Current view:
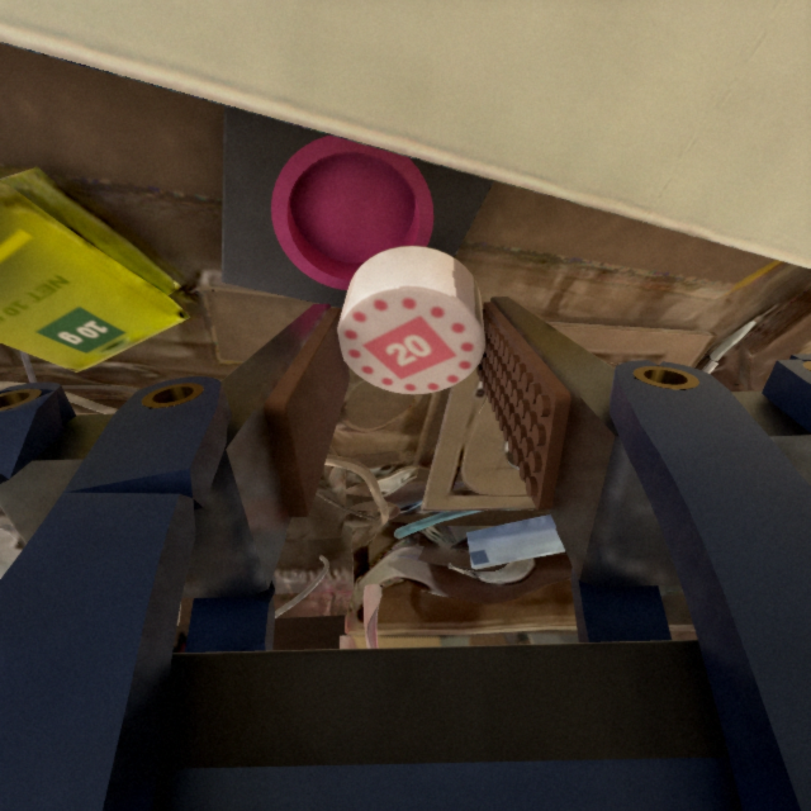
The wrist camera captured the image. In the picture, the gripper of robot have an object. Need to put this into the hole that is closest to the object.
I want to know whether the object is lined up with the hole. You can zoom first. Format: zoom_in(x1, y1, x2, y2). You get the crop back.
zoom_in(230, 90, 600, 460)
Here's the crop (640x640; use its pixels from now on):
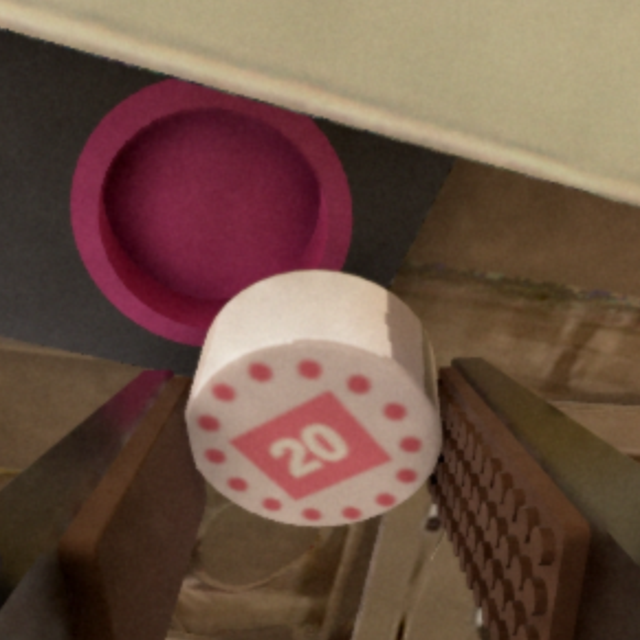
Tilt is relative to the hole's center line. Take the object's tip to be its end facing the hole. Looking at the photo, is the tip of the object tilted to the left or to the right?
To the right.
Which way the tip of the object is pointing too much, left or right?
It points too much to the right.
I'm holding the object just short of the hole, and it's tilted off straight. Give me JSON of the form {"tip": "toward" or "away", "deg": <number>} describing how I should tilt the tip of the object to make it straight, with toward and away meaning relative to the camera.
{"tip": "toward", "deg": 2}
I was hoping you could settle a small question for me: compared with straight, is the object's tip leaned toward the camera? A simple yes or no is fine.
No
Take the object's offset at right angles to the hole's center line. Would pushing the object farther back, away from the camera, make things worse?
Yes
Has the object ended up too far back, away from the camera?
Yes
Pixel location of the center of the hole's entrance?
(215, 233)
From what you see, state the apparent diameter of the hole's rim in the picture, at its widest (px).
232 px
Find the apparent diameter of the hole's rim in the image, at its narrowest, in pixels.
218 px
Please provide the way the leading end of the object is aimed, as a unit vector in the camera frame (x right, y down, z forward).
[0.07, -0.79, 0.61]
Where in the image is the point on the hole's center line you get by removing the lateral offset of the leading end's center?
(221, 331)
